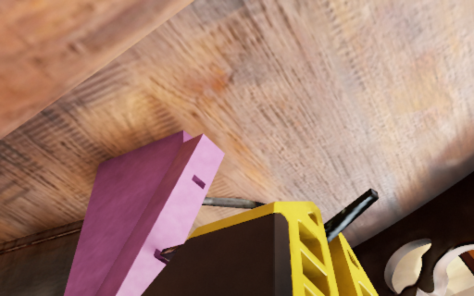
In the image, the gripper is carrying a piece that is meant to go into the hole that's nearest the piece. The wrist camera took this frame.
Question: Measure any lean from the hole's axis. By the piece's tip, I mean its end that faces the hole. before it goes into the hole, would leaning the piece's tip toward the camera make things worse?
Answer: no
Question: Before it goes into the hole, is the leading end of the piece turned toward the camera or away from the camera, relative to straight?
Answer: away
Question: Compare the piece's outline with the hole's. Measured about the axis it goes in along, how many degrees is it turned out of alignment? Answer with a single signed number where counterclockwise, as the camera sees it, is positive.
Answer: -6.2 degrees
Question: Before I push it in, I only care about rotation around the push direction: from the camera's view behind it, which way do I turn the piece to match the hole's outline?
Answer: Counterclockwise
